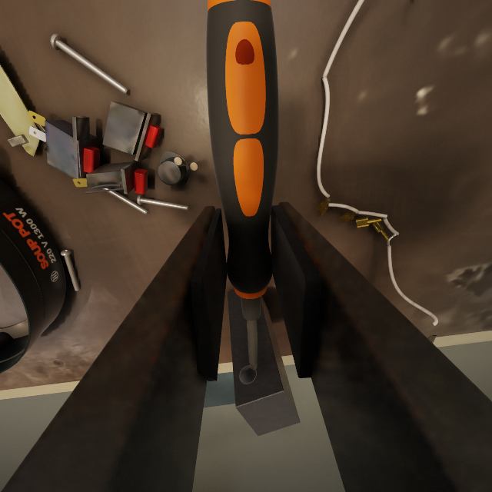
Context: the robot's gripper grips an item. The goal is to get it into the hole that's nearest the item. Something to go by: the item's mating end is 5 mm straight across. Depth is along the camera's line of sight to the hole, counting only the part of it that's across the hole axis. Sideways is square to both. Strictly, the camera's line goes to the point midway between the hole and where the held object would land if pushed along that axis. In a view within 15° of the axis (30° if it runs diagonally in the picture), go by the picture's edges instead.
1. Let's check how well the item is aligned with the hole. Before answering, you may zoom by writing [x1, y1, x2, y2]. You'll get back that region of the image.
[210, 310, 310, 410]
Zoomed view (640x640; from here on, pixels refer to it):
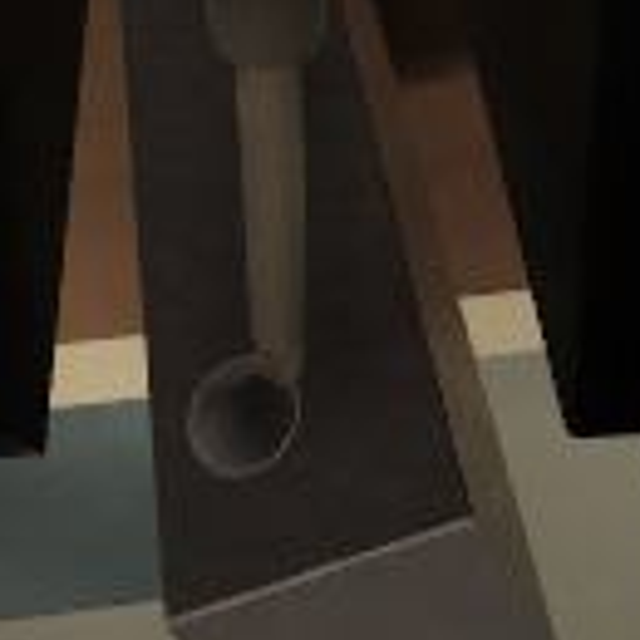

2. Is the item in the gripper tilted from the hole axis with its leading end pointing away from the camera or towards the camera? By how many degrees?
10° away

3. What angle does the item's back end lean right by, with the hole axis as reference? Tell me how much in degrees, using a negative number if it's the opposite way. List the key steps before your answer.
Leading end at [281, 379]
30 mm back along its center line: [272, 169]
If it were straight, that would be at [161, 179]
The difference has a component of 98.2 px right
At about 12.55 px/mm, that's 98.2 / 12.55 = 7.8 mm
Its back end leans asin(7.8 / 30) = 15° that way, so its leading end points left
=> 15

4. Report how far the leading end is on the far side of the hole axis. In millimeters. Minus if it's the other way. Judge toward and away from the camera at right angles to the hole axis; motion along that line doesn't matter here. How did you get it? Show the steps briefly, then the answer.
Leading end at [281, 379], hole at [243, 413]
Gap along the axis ≈ 4.1 mm
Pushed straight in, it lands at [295, 403]
Its miss has a component of 24.6 px towards the camera
Scale that way ≈ 9.69 px/mm
Offset = 24.6 / 9.69 = 2.5 mm
=> -2.5
